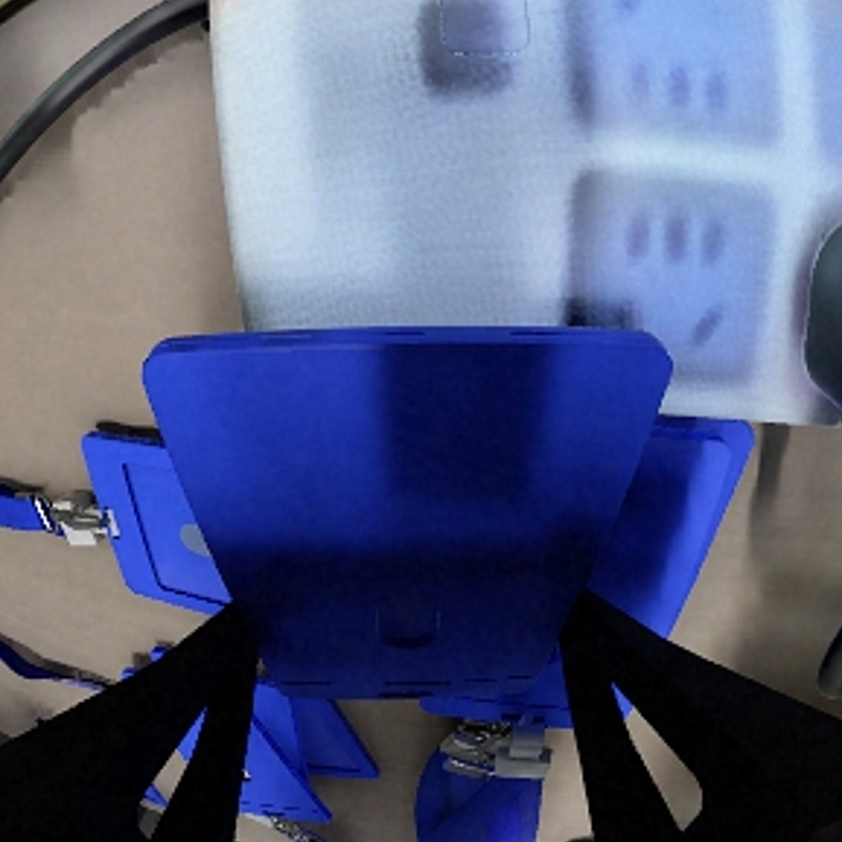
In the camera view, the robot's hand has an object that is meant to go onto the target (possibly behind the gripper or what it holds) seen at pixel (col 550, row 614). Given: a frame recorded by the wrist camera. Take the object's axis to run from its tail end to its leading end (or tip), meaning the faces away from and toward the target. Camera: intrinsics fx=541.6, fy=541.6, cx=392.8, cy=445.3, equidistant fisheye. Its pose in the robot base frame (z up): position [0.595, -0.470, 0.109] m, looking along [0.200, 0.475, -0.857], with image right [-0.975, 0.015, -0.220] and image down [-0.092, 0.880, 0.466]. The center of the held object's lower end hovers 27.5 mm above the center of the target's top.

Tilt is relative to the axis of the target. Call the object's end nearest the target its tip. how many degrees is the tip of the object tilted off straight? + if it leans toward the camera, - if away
+15°
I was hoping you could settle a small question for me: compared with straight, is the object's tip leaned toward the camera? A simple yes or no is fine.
Yes
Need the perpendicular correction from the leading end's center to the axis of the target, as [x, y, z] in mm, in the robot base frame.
[-33.0, 32.6, 0.0]
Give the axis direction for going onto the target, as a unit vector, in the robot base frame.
[0.00, 0.00, -1.00]
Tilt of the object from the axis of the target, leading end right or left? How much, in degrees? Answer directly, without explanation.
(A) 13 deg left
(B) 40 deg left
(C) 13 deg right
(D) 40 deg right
A
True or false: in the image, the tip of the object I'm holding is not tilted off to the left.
False
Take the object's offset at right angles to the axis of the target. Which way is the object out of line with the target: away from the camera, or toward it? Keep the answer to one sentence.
It is out of line toward the camera.
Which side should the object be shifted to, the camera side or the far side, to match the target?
The far side, 33 mm.
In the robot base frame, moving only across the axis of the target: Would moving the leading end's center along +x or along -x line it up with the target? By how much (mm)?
33 mm -x
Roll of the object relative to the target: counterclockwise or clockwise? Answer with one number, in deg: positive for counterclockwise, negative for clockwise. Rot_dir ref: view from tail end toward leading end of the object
-2
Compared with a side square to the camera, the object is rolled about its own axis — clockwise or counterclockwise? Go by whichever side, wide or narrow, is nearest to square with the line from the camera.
clockwise
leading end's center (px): (407, 579)
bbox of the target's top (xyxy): [418, 411, 738, 732]
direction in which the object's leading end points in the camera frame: [-0.02, -0.68, 0.73]
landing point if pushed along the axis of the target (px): (431, 500)
